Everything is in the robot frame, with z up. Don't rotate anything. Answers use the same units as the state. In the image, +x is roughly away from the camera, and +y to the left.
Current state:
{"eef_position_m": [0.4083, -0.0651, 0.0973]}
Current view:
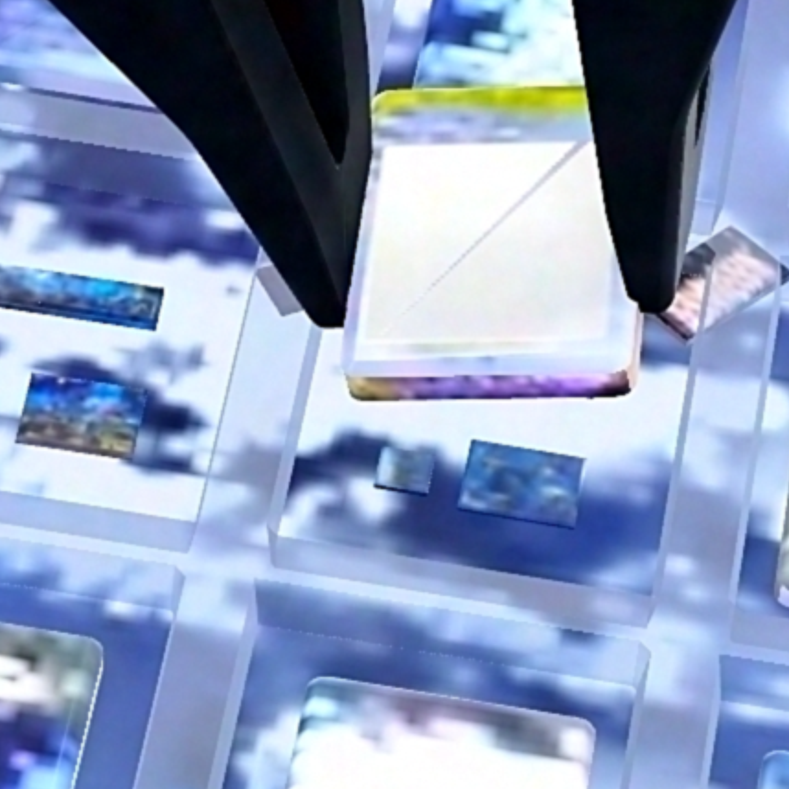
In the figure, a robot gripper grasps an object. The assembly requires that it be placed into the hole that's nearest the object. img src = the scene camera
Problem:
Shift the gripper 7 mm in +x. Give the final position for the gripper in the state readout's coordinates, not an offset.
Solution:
[0.4153, -0.0651, 0.0973]
